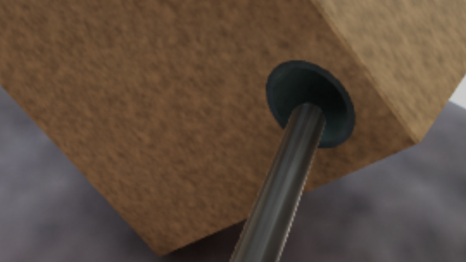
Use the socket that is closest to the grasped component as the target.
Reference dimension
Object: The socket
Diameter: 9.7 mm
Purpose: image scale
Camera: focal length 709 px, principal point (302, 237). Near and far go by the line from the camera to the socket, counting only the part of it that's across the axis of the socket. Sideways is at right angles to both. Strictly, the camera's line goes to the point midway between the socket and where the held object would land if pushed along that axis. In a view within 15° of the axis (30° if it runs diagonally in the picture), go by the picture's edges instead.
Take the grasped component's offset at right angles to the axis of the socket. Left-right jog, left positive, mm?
1 mm
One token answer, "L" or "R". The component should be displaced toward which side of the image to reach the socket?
L
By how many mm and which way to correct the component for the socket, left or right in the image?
1 mm left
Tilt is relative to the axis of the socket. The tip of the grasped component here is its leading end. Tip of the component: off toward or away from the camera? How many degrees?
Away, 8°
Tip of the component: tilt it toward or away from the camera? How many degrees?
Toward, 8°
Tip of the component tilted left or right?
Left
